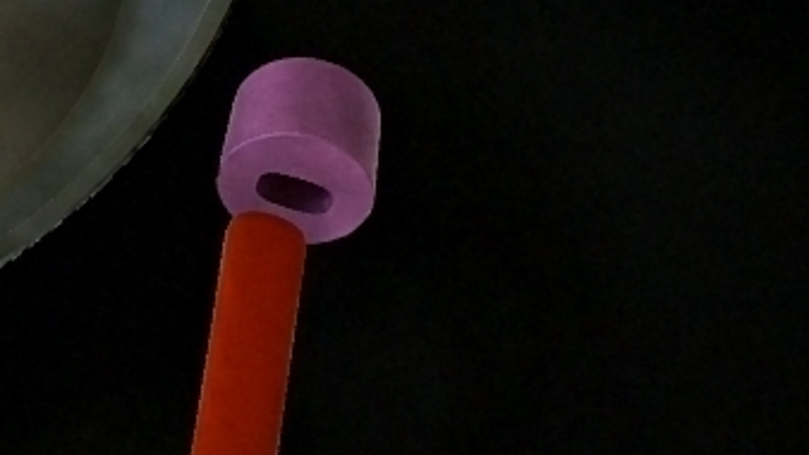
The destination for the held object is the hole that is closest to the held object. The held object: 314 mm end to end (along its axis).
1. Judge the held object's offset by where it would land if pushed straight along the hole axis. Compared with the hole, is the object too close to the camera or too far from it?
Too close

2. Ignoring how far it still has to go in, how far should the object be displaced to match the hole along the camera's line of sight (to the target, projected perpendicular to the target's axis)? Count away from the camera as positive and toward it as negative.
+6.9 mm

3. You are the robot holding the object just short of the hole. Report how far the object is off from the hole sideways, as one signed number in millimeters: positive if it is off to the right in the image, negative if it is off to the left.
-4.5 mm

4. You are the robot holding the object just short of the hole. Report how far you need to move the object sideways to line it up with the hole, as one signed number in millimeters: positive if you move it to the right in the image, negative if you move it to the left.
+4.5 mm

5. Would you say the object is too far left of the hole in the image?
Yes
